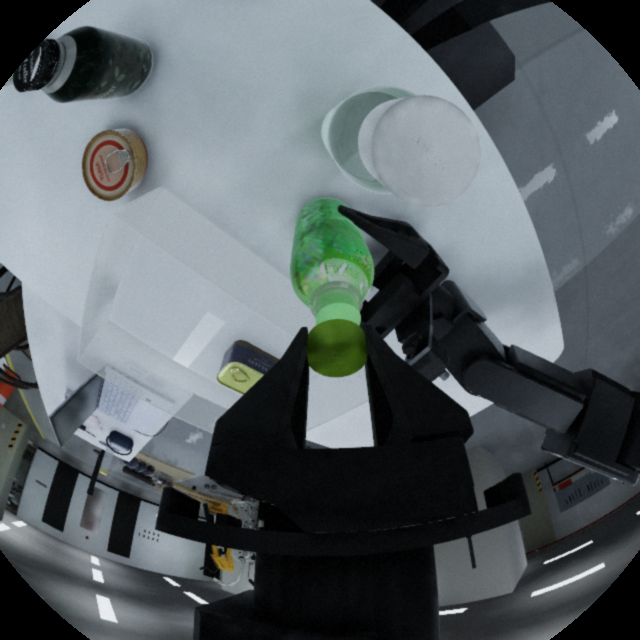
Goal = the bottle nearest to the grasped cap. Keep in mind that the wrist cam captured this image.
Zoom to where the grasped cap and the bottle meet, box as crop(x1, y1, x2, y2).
crop(270, 290, 380, 400)
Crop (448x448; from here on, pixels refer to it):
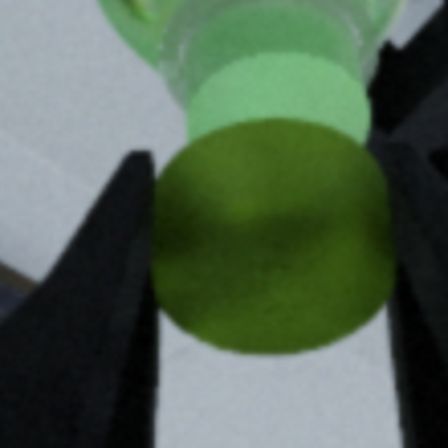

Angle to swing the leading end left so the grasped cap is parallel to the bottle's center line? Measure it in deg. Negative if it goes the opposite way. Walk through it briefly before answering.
Leading end at (270, 206)
10 mm back along its center line: (274, 265)
If it were straight, that would be at (275, 264)
The difference has a component of 1.4 px left
At about 8.25 px/mm, that's 1.4 / 8.25 = 0.2 mm
Its rear end leans asin(0.2 / 10) = 1° that way, so its leading end points right
So: 1

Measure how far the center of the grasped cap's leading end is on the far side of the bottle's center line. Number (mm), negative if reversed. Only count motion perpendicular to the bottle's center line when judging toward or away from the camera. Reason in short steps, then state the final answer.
Leading end at (270, 206), bottle at (278, 126)
Gap along the axis ≈ 15.4 mm
Pushed straight on, it lands at (262, 126)
Its miss has a component of 1.7 px to the near side
Scale that way ≈ 5.43 px/mm
Offset = 1.7 / 5.43 = 0.3 mm
So: -0.3

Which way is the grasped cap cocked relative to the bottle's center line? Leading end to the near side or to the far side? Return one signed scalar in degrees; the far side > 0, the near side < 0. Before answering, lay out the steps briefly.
Leading end at (270, 206)
10 mm back along its center line: (274, 265)
If it were straight, that would be at (275, 264)
The difference has a component of 1.1 px to the far side
At about 5.43 px/mm, that's 1.1 / 5.43 = 0.2 mm
Its rear end leans asin(0.2 / 10) = 1° that way, so its leading end points to the near side
So: -1

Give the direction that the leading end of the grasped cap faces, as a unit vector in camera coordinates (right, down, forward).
[-0.01, -0.67, 0.74]
